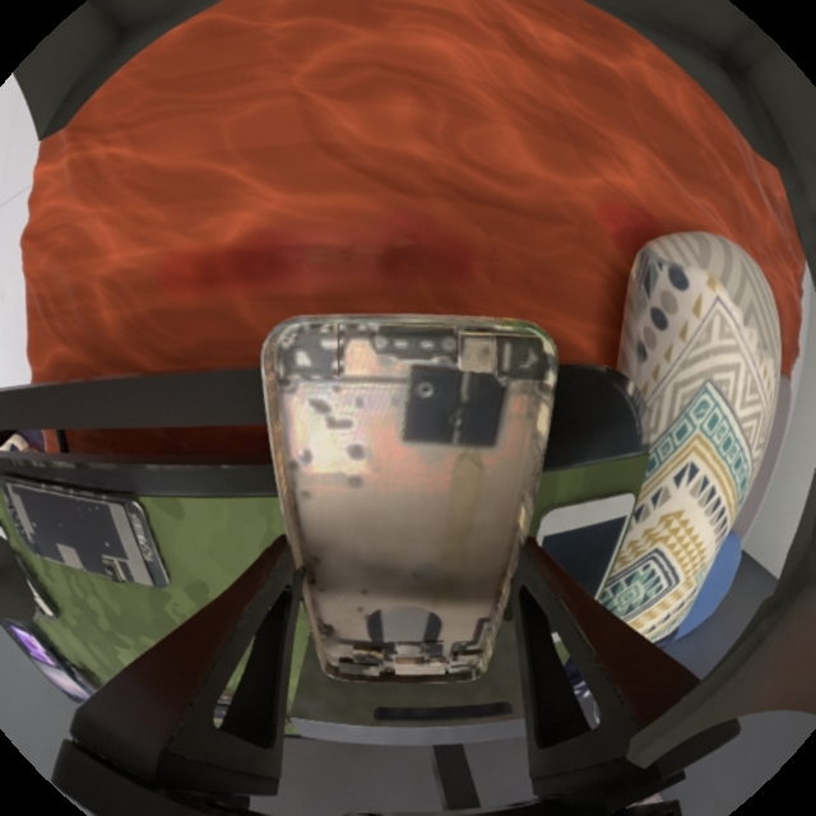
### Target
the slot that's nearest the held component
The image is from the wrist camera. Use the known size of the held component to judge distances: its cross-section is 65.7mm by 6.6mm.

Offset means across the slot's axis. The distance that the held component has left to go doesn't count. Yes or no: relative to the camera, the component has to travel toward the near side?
Yes

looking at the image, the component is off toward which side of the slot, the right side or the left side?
the left side

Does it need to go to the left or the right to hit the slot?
right

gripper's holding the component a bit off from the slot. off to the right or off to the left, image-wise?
to the left
